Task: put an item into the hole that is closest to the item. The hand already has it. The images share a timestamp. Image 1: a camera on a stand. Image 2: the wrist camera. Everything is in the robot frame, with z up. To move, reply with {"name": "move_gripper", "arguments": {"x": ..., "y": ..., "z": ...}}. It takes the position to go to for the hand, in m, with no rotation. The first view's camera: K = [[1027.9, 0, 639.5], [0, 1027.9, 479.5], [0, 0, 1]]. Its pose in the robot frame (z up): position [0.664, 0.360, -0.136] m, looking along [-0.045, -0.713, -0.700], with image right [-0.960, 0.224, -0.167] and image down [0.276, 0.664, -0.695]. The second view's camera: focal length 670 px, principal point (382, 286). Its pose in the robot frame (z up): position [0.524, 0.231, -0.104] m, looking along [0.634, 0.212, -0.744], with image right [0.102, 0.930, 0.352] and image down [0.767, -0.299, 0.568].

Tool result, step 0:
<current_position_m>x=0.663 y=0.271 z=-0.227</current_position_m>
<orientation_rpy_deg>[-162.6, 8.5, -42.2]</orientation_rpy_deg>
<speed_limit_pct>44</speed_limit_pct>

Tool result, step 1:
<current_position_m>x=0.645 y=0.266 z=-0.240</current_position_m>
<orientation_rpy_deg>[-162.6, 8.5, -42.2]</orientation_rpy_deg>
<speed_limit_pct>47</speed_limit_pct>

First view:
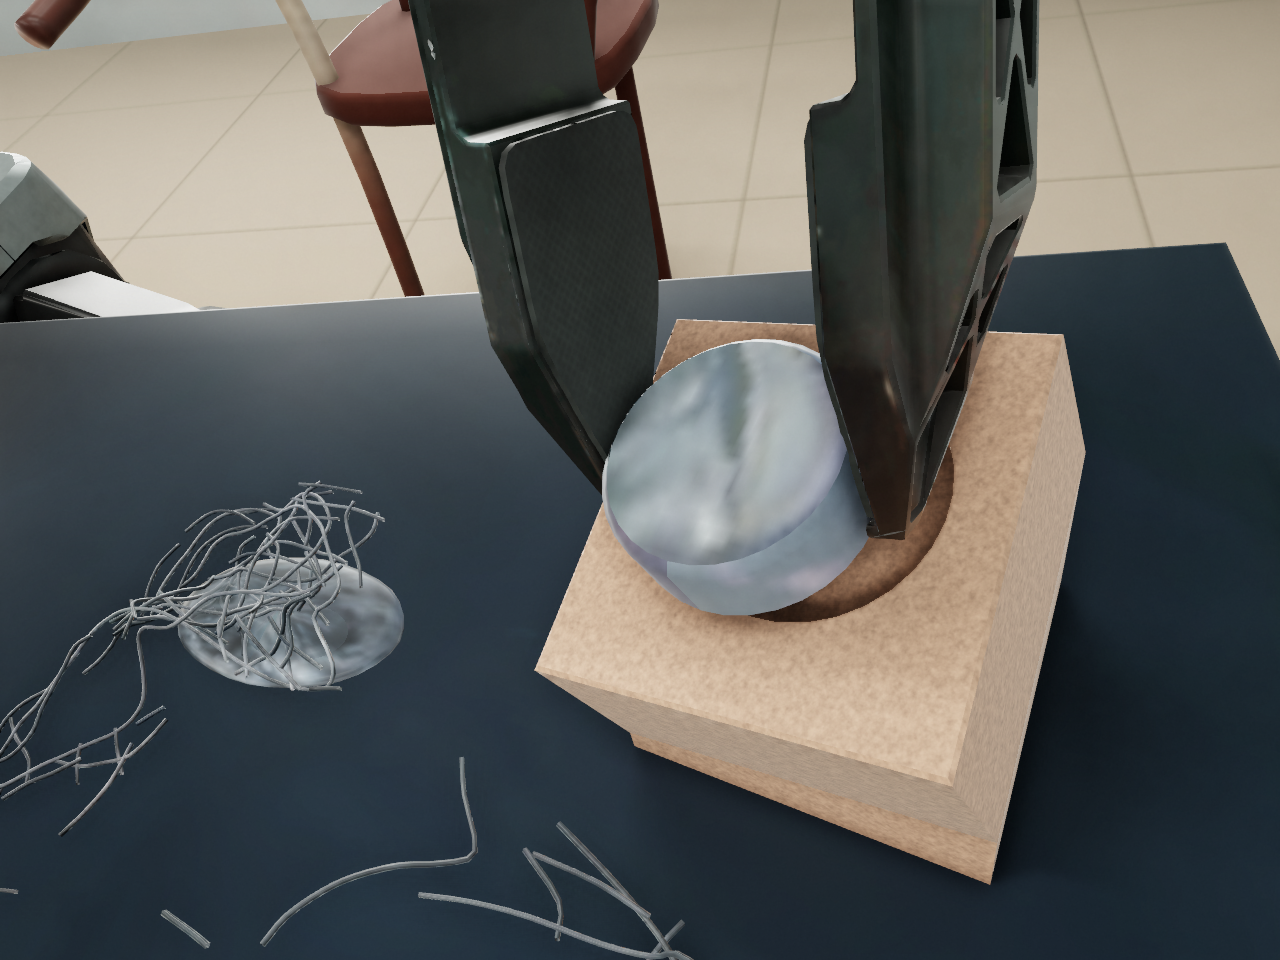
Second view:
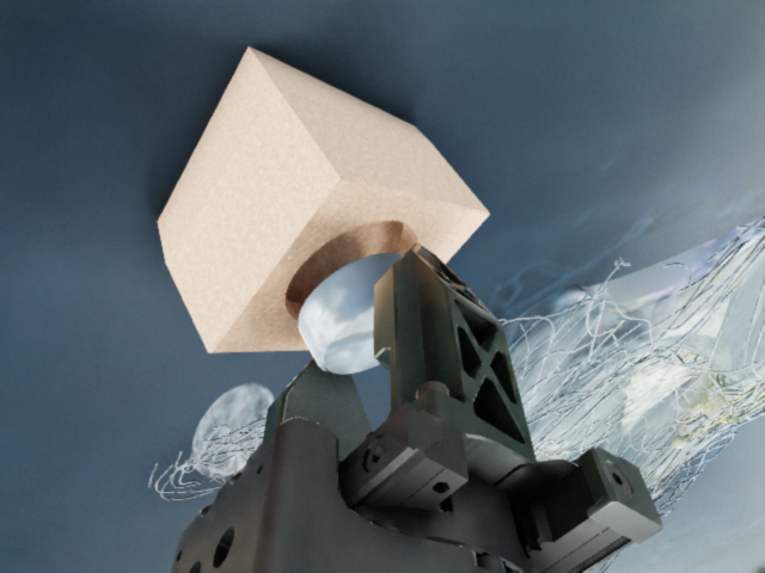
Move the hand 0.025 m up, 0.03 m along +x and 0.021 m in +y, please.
{"name": "move_gripper", "arguments": {"x": 0.675, "y": 0.287, "z": -0.215}}
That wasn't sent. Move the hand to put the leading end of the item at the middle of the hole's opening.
{"name": "move_gripper", "arguments": {"x": 0.638, "y": 0.266, "z": -0.241}}
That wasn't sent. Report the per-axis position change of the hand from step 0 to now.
x=-0.018 y=-0.005 z=-0.013
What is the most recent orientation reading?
[-162.6, 8.5, -42.2]
